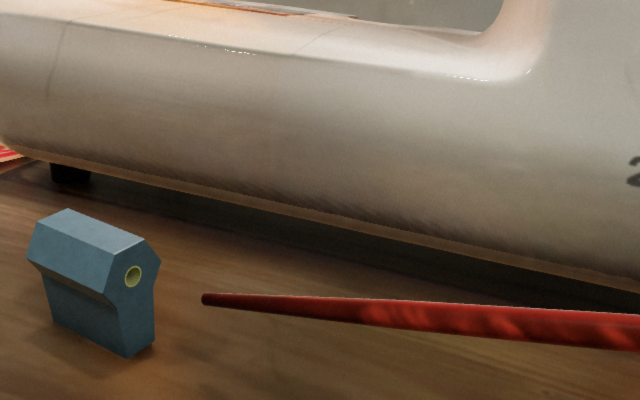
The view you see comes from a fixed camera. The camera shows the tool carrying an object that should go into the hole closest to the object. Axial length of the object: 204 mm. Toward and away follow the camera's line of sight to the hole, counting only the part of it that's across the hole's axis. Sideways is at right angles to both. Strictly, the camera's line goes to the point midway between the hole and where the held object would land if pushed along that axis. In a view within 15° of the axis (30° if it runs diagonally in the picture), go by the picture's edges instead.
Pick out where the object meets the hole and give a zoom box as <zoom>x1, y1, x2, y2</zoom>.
<zoom>120, 220, 300, 400</zoom>
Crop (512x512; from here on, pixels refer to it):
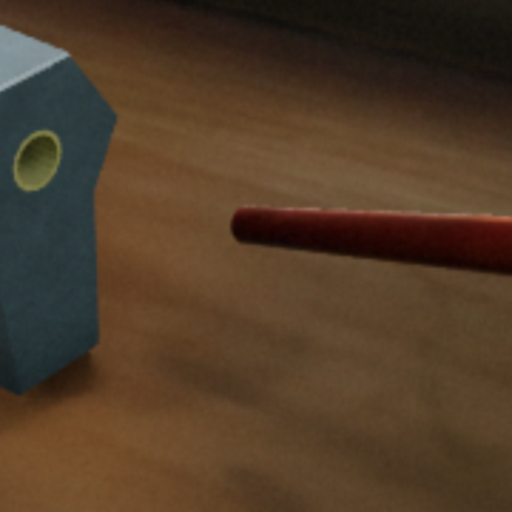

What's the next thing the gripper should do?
Tilt the object's back end 12° toward the bottom of the picture and 13° further from the camera, pivoting on its leading end. Move the object 2.0 mm toward the bottom of the picture and 6.6 mm nearer to the camera. Then slide it straight in.
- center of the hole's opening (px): (37, 160)
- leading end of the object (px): (238, 224)
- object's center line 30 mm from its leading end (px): (474, 245)
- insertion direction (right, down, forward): [-0.82, -0.25, 0.51]
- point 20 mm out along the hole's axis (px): (187, 226)
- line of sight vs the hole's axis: 48°
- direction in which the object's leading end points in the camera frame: [-0.77, 0.02, 0.63]
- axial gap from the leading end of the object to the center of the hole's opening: 20.3 mm
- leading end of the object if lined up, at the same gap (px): (189, 227)
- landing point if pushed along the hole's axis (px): (87, 159)
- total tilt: 17°
